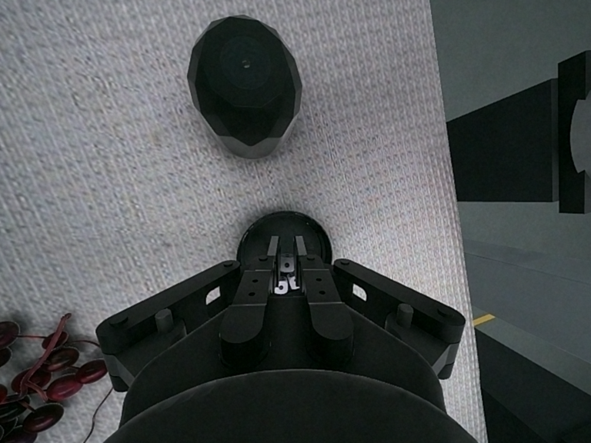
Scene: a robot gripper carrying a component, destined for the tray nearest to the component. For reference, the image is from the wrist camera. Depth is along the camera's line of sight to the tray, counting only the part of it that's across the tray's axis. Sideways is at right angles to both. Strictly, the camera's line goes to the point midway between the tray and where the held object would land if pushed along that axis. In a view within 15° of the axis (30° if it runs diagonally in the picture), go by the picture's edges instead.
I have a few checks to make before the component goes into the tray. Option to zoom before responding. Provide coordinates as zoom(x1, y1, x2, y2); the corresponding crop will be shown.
zoom(210, 160, 400, 350)
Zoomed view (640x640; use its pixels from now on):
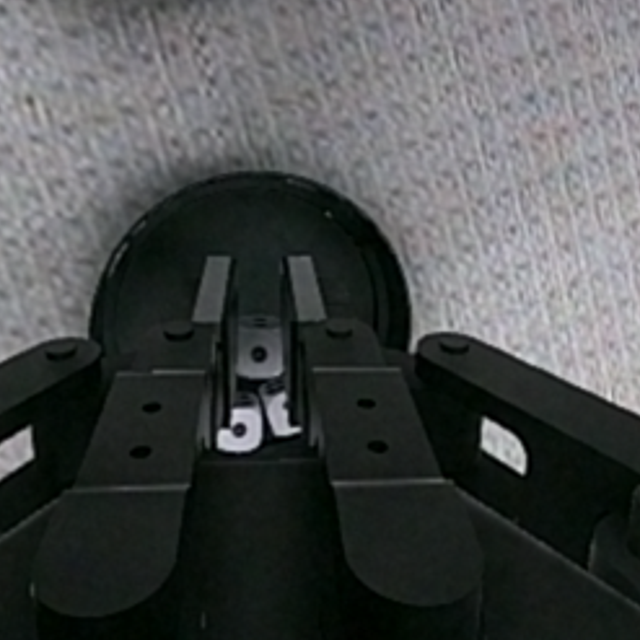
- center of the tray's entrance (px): (257, 334)
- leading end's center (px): (259, 337)
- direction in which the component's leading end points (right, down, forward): [-0.03, -0.15, 0.99]
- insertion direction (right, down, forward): [-0.18, -0.10, 0.98]
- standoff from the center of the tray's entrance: 0.14 cm
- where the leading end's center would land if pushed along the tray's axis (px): (258, 336)
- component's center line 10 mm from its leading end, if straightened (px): (265, 349)

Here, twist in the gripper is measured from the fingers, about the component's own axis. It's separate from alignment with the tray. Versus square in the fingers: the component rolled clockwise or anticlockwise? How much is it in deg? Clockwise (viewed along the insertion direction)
2° clockwise

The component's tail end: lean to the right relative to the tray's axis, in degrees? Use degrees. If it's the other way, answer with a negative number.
-9

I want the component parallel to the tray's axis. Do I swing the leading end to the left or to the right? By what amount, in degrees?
9° left
